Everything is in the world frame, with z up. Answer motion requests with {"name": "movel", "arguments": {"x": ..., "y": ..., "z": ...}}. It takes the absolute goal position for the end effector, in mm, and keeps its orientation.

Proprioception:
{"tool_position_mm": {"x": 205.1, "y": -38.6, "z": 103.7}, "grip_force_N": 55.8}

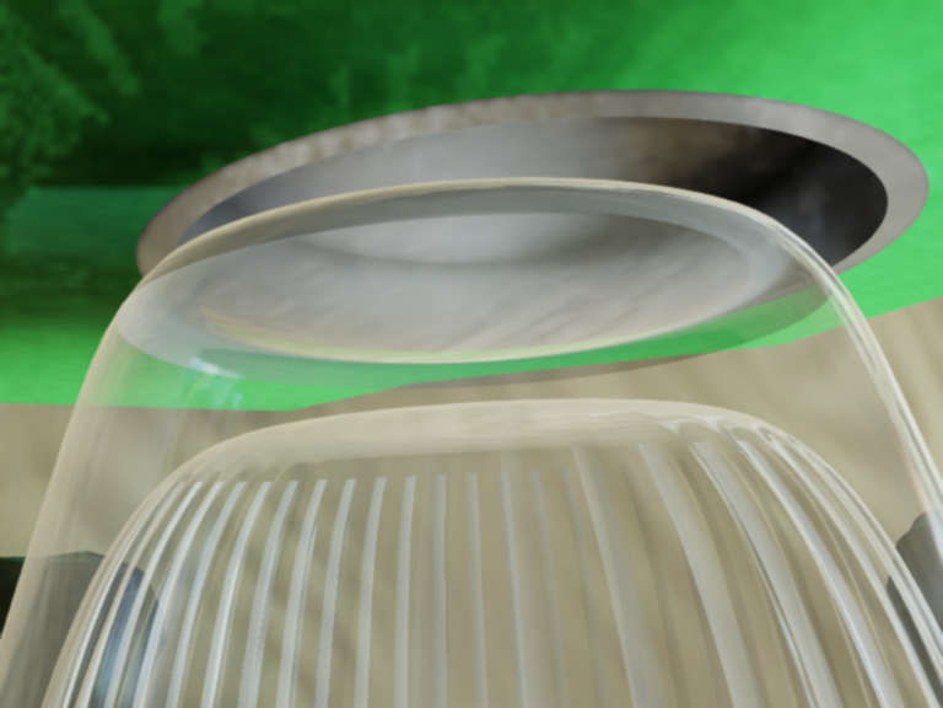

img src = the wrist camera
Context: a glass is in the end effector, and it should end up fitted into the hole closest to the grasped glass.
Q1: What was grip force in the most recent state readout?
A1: 55.8 N
